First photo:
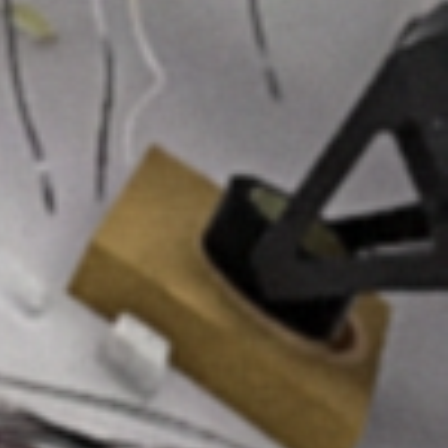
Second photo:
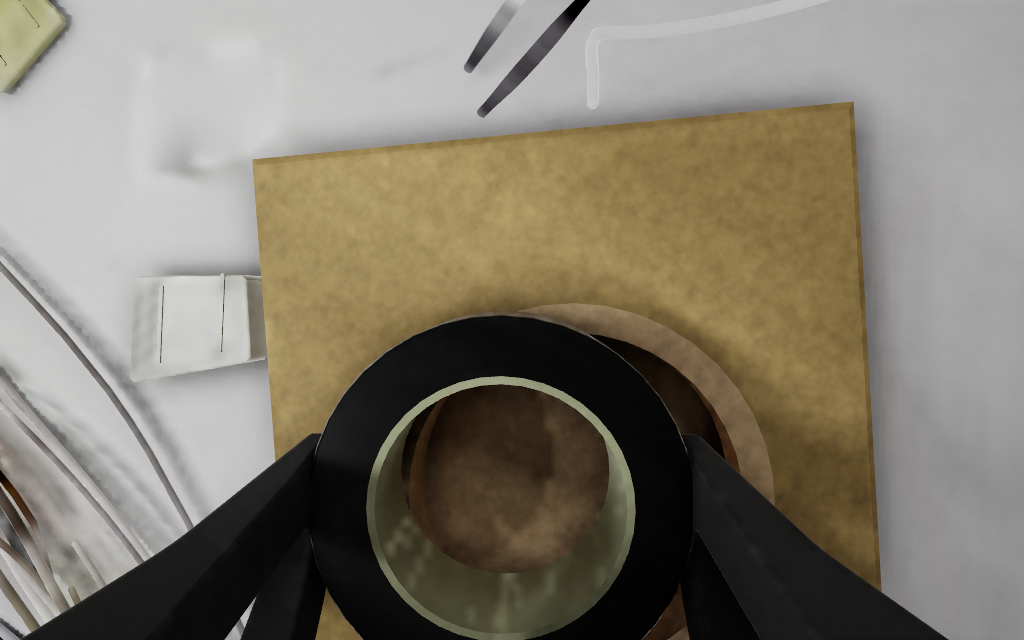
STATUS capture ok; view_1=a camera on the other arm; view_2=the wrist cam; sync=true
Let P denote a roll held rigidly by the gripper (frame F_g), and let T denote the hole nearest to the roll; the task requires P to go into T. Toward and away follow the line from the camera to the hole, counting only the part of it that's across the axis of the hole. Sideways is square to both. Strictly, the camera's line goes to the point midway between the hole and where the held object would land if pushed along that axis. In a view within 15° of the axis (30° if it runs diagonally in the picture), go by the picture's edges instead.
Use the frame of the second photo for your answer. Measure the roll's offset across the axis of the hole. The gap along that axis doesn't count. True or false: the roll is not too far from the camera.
True
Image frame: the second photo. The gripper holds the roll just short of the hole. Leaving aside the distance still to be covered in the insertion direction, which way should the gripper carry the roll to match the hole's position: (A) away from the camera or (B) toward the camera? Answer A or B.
A
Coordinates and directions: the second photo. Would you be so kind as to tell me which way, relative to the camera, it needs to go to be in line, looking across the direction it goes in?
Away from the camera
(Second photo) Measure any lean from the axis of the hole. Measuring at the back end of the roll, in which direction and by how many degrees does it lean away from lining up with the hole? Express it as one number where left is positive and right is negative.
-5°
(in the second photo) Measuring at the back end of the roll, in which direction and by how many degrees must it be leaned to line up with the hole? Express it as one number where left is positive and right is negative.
+5°
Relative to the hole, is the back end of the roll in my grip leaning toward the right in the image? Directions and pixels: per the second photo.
Yes
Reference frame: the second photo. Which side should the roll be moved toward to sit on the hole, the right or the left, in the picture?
right
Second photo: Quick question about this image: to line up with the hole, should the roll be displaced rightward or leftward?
It should be displaced rightward.
